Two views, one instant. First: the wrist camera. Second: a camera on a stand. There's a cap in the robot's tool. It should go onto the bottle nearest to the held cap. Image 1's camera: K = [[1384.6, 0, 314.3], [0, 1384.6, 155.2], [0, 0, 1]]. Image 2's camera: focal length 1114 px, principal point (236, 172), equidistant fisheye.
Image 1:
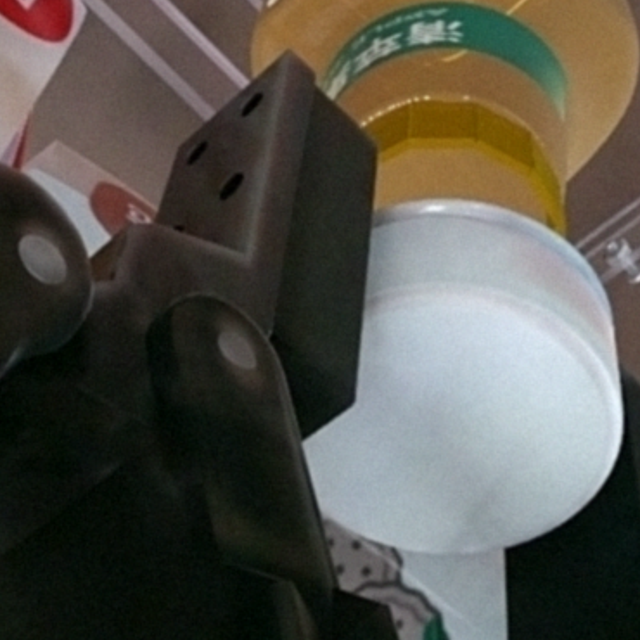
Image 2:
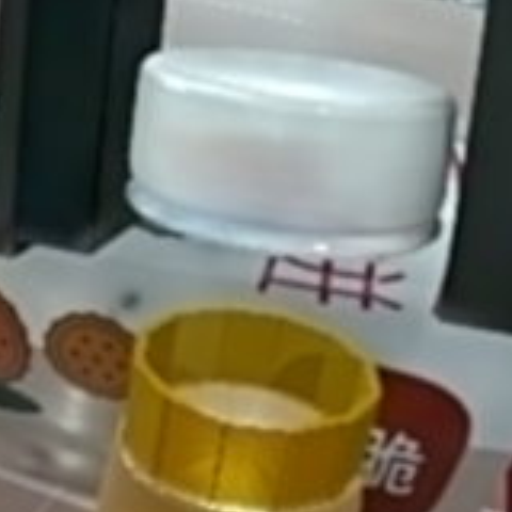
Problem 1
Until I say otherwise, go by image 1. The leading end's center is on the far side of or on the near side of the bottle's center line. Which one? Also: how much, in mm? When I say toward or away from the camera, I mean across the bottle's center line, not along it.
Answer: Near side, 0.3 mm

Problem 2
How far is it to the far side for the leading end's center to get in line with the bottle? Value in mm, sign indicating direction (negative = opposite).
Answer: 0.3

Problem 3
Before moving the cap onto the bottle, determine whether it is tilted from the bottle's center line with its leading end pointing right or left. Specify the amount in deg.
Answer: 0°

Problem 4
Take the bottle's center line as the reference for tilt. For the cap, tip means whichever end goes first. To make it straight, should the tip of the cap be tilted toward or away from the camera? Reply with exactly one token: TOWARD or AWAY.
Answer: AWAY

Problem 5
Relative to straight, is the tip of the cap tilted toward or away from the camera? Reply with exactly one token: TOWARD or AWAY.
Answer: TOWARD
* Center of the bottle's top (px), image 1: (441, 249)
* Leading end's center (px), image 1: (444, 335)
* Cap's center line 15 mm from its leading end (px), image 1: (443, 421)
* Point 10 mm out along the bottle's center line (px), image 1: (441, 287)
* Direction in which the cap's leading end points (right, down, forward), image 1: [0.09, -0.51, 0.85]
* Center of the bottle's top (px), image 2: (257, 362)
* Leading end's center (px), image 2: (284, 209)
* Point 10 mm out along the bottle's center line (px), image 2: (270, 293)
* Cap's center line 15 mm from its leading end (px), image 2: (299, 89)
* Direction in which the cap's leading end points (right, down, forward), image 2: [-0.11, 0.97, 0.23]
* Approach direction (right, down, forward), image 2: [-0.16, 0.93, 0.32]
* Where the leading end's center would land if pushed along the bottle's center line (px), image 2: (255, 363)
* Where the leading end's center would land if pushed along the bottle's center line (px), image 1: (445, 247)

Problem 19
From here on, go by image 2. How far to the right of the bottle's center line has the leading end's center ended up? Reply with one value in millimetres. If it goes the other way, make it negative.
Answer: -0.2
